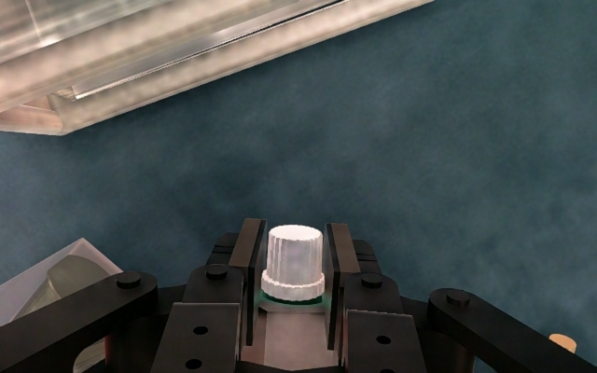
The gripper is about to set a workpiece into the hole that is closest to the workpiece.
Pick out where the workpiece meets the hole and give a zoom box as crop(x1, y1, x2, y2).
crop(210, 190, 350, 330)
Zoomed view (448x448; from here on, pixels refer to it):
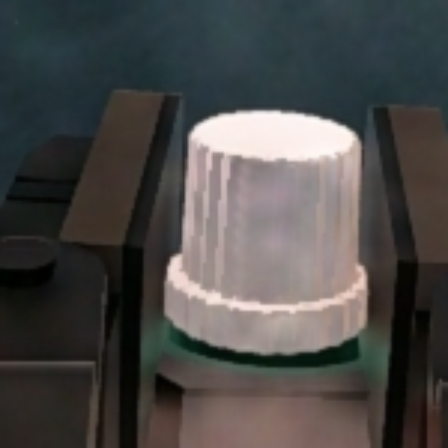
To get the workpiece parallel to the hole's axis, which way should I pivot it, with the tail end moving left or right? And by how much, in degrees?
1° right
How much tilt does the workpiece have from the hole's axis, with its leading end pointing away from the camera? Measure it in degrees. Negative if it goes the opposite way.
+8
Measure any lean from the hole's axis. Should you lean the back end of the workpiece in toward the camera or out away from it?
away
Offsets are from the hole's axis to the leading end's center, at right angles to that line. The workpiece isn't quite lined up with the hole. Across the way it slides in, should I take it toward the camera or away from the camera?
away
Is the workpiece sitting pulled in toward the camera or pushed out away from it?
Pulled in toward the camera, 5.4 mm.
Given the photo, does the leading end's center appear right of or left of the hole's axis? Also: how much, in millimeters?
0.6 mm left
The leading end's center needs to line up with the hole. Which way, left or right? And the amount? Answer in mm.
0.6 mm right
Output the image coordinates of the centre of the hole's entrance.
[270, 334]
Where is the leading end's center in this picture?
[266, 313]
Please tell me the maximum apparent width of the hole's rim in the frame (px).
214
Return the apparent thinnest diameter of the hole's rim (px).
62
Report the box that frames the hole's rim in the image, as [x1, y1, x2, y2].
[163, 304, 377, 368]
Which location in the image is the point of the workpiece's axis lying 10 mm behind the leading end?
[271, 211]
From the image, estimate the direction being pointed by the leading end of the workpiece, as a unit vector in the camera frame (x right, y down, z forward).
[-0.05, 0.98, 0.20]
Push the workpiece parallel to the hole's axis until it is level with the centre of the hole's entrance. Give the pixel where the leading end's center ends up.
[263, 350]
